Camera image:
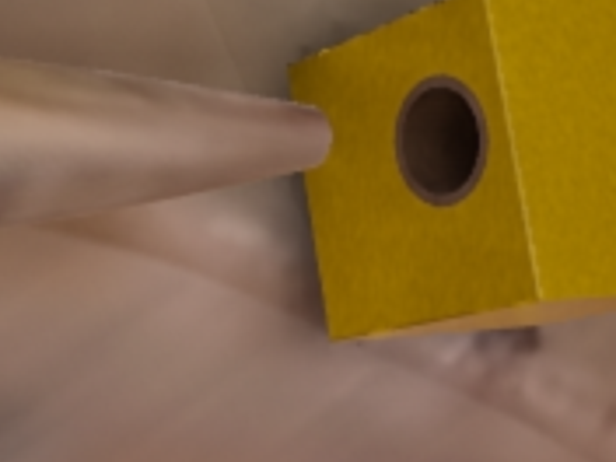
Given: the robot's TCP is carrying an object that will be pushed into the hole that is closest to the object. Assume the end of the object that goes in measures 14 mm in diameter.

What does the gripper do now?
Shift the object 1.0 mm toward the bottom of the picture and 7.2 mm further from the camera. Then slide it straight in.
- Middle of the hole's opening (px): (439, 140)
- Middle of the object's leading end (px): (323, 136)
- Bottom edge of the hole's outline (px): (440, 195)
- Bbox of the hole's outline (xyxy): [402, 86, 479, 194]
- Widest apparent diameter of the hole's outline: 108 px
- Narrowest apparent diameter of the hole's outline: 77 px
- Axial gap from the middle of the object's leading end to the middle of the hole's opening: 27.2 mm
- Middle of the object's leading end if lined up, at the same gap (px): (289, 144)
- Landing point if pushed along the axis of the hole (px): (475, 133)
